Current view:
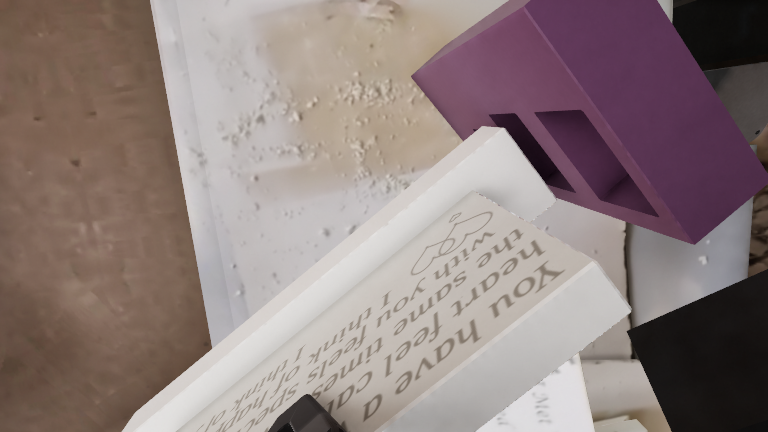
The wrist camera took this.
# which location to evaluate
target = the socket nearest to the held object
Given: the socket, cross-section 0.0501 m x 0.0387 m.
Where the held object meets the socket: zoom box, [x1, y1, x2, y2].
[250, 0, 660, 410]
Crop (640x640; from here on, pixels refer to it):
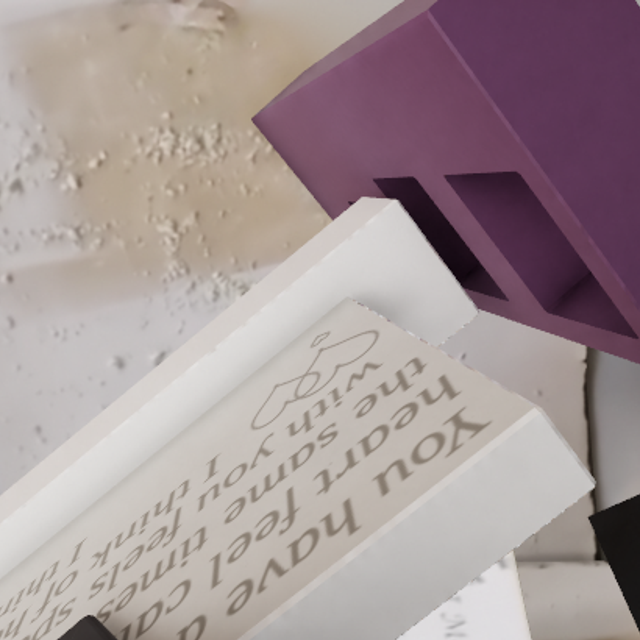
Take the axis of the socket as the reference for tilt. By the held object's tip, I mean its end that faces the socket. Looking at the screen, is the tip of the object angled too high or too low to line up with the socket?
Too low
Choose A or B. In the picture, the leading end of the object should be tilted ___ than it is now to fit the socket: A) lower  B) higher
B
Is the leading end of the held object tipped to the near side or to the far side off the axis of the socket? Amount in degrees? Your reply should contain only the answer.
Near side, 1°
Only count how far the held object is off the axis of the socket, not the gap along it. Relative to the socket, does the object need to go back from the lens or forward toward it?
Forward toward the lens, 3 mm.
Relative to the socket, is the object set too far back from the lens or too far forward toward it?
Too far back from the lens, 3 mm.
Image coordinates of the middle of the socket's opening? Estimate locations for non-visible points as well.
(437, 236)
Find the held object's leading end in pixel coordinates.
(419, 251)
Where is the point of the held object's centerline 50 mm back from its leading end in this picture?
(302, 346)
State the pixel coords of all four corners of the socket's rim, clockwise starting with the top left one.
(371, 178), (414, 176), (510, 302), (455, 286)
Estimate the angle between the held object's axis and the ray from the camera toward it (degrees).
77°
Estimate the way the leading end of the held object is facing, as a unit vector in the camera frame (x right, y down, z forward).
[0.77, -0.63, -0.07]
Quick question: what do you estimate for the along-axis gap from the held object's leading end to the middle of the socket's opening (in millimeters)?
6 mm
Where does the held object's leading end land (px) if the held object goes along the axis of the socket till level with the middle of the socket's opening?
(434, 238)
